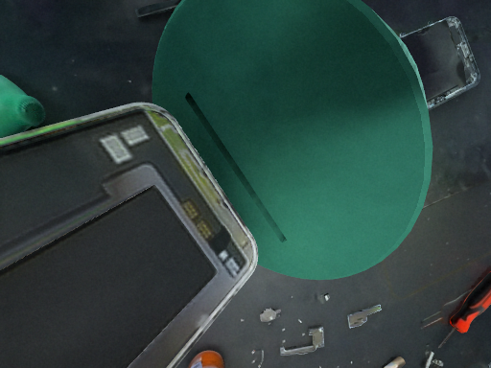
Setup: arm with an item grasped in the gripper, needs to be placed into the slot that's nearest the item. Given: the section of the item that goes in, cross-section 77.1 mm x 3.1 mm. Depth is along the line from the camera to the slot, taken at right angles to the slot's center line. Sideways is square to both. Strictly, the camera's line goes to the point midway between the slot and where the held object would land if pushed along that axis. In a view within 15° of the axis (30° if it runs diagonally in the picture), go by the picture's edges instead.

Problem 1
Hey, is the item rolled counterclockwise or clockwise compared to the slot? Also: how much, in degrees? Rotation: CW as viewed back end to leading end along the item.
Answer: Clockwise, 2.3°

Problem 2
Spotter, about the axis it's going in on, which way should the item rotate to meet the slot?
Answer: Counterclockwise

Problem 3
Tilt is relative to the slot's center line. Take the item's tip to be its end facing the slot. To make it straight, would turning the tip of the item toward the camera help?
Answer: No

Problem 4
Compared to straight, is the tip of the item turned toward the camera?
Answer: Yes

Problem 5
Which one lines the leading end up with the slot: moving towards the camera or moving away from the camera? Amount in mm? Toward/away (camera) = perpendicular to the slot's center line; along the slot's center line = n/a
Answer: Towards, 0.6 mm

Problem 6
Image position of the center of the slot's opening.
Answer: (237, 170)

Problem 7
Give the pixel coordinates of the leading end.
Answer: (218, 181)

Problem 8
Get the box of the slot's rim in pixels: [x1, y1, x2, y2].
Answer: [184, 91, 288, 242]

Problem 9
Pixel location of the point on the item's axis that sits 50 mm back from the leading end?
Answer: (71, 277)

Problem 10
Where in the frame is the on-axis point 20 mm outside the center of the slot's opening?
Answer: (203, 193)

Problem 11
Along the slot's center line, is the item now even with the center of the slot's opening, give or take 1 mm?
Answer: No

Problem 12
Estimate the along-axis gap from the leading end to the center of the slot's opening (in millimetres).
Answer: 11.3 mm

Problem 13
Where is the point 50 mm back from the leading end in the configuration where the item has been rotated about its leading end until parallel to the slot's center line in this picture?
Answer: (66, 279)

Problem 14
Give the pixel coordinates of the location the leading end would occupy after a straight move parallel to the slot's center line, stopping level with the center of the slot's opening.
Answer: (235, 170)

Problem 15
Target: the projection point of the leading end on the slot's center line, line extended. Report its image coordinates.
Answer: (219, 182)
